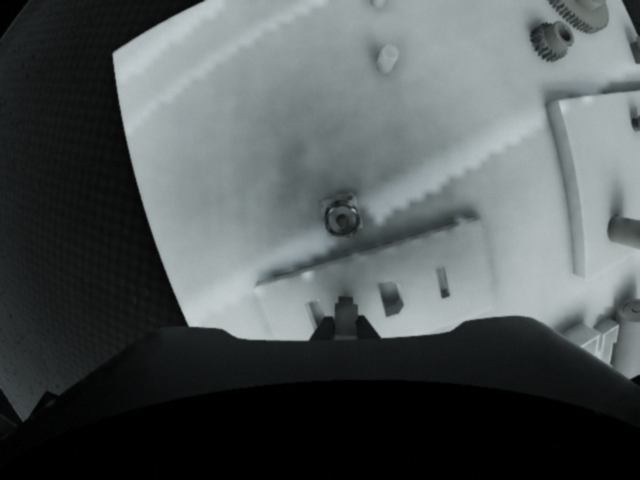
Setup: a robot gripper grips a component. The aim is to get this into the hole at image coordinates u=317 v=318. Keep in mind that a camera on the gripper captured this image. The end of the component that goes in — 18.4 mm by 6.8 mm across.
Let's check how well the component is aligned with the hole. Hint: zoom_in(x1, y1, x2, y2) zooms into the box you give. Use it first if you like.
zoom_in(260, 220, 400, 360)
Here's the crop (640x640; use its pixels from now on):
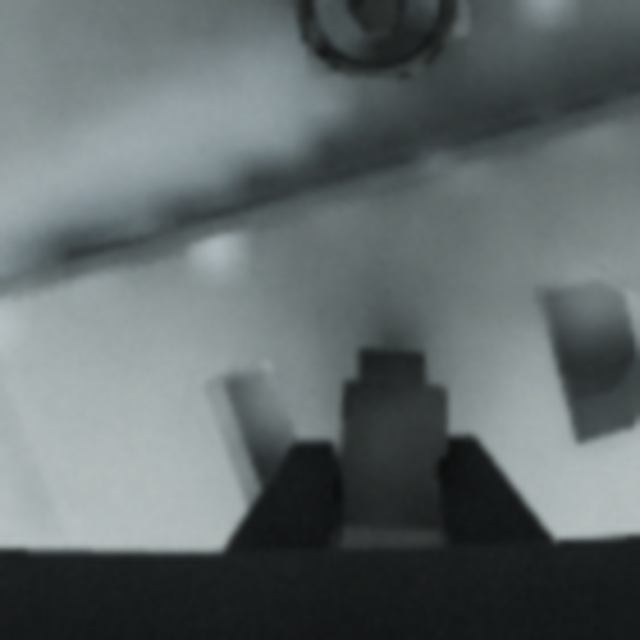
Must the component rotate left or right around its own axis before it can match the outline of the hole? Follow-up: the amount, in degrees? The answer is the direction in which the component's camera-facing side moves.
left, 21 deg
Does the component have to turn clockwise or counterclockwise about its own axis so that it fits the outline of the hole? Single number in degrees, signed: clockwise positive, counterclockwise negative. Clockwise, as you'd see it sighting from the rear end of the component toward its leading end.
-21
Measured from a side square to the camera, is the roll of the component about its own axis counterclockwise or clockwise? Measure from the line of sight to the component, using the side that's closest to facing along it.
clockwise
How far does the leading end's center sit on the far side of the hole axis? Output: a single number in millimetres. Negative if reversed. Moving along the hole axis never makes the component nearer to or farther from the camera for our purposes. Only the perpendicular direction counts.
-4.1
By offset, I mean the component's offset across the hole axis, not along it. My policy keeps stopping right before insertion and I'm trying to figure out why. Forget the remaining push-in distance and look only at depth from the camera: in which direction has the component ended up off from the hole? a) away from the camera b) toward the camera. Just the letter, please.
b
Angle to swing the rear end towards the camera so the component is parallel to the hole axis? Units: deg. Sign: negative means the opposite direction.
7
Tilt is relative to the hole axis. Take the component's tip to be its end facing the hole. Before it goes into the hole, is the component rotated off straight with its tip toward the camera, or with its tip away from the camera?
It's rotated with its tip toward the camera.
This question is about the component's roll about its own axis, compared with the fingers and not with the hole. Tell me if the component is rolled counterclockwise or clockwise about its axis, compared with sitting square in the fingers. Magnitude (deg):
clockwise, 6 deg
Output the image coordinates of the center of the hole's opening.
(264, 451)
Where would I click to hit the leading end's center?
(383, 426)
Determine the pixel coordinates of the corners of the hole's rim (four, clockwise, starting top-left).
(201, 380), (270, 361), (324, 519), (257, 536)
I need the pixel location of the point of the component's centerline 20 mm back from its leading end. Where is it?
(388, 536)
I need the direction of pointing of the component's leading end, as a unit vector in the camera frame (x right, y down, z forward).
[0.05, -0.30, 0.95]
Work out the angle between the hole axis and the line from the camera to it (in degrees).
25 deg
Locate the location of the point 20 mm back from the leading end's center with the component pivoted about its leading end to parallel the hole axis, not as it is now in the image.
(389, 514)
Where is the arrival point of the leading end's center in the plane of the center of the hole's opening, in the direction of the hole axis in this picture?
(383, 420)
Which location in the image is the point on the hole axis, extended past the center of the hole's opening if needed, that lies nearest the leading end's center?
(263, 457)
